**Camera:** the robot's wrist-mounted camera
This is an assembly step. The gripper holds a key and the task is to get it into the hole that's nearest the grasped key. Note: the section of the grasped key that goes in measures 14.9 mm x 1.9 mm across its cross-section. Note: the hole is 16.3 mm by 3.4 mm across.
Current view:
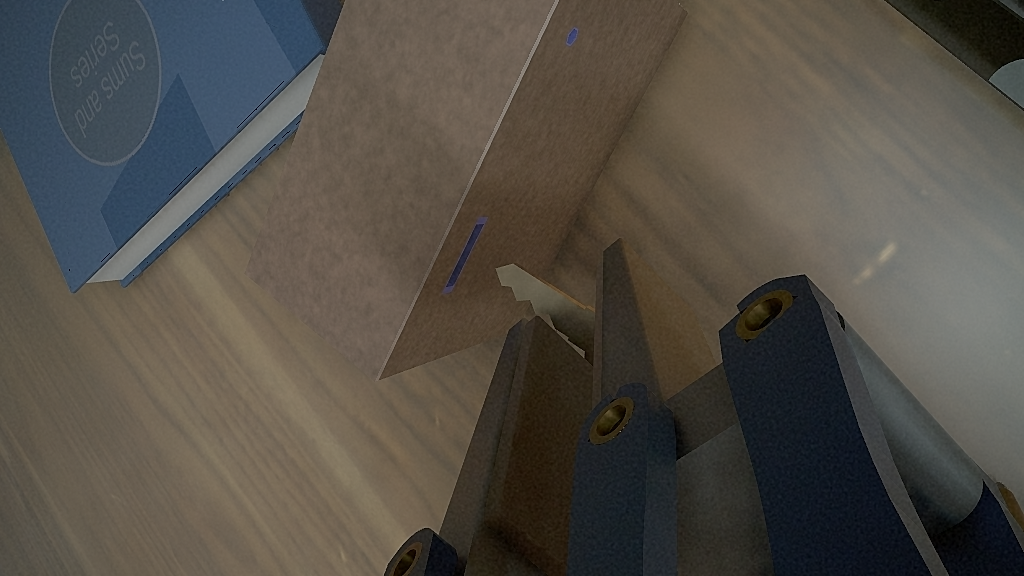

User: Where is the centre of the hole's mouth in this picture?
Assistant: (464, 255)
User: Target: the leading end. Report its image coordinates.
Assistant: (497, 267)
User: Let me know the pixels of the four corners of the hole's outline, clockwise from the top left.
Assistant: (476, 224), (483, 224), (453, 285), (445, 287)
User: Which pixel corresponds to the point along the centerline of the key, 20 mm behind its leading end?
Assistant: (574, 319)
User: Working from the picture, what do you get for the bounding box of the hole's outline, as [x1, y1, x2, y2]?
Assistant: [445, 224, 483, 287]
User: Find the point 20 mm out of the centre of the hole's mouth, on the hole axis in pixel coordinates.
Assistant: (534, 304)
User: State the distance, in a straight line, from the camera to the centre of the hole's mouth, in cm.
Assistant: 15.2 cm
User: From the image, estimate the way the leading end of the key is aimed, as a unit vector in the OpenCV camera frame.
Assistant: [-0.80, -0.54, 0.27]
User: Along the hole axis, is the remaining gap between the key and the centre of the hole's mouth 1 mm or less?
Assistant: No
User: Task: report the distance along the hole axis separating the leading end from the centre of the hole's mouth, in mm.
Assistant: 9.5 mm
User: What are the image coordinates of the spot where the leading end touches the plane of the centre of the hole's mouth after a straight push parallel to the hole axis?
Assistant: (464, 244)
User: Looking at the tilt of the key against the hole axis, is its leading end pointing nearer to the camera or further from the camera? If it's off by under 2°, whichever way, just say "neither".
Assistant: Nearer
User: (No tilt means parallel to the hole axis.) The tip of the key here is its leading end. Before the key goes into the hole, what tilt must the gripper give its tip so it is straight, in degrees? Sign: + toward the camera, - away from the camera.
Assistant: -4°
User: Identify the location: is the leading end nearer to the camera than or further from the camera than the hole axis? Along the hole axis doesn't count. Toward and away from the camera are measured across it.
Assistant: Nearer
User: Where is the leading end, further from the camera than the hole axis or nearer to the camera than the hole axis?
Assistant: Nearer
